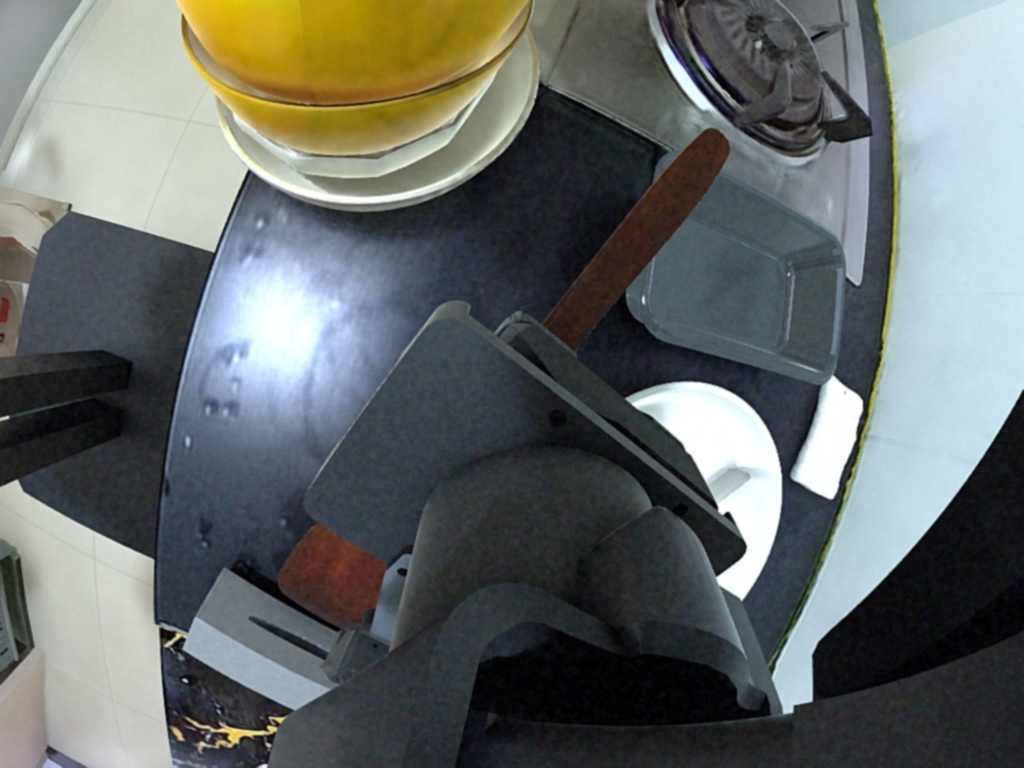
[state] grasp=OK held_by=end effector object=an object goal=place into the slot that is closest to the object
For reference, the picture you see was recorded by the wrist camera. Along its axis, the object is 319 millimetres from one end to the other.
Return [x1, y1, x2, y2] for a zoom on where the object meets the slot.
[230, 268, 730, 768]
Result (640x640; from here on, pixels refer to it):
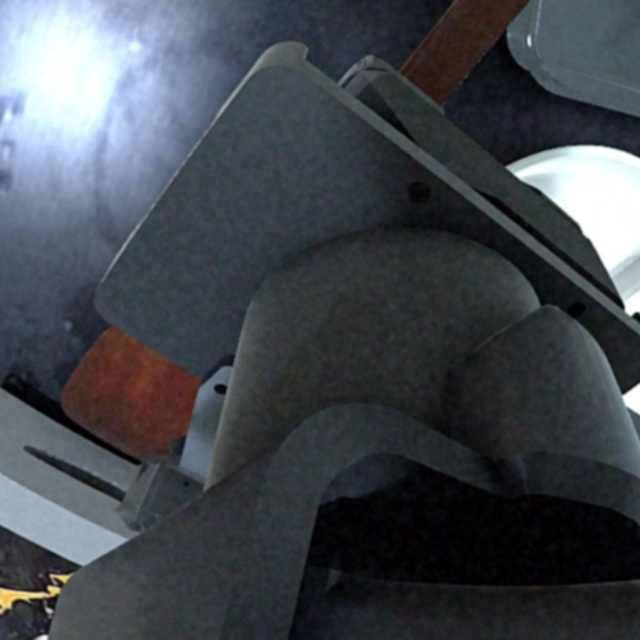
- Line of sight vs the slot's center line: 35 degrees

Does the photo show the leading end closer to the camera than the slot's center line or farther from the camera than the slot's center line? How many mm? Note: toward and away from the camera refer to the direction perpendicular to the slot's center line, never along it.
8.7 mm farther
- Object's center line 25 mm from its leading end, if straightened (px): x=146, y=424
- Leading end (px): x=123, y=451

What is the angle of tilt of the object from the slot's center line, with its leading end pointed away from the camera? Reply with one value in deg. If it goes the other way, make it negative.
-5
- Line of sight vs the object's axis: 44 degrees
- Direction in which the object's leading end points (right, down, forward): [-0.63, 0.77, 0.14]
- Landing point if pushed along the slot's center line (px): x=107, y=469
